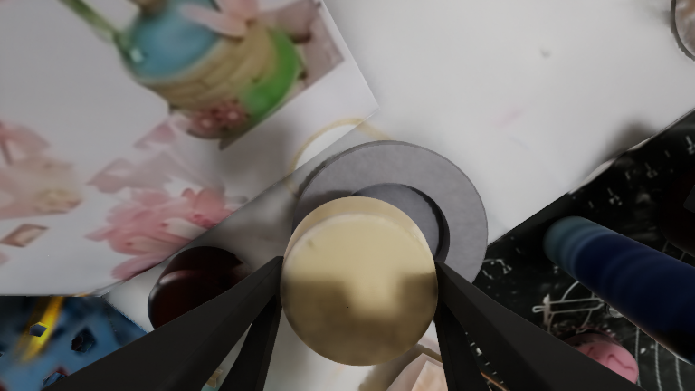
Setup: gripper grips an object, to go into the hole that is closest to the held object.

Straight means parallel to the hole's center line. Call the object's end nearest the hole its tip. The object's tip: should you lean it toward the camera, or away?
toward

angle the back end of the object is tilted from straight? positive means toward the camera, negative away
+10°

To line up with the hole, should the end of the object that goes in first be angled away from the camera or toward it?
toward

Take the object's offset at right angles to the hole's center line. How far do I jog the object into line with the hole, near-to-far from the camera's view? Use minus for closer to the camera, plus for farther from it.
+3.1 mm

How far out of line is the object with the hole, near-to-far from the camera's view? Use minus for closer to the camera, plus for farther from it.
-3.1 mm

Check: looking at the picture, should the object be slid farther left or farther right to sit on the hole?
Farther right

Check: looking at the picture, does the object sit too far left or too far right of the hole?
Too far left
